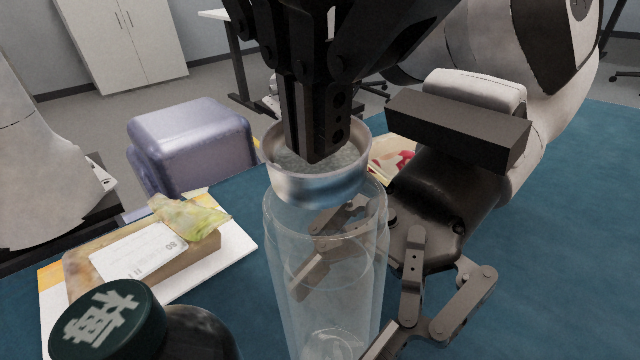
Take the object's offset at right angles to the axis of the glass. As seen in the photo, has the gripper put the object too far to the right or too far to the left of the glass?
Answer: It has put it too far to the left.
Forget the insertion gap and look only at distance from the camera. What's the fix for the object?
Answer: Move it toward the camera.
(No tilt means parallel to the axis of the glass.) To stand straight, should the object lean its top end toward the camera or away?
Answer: away
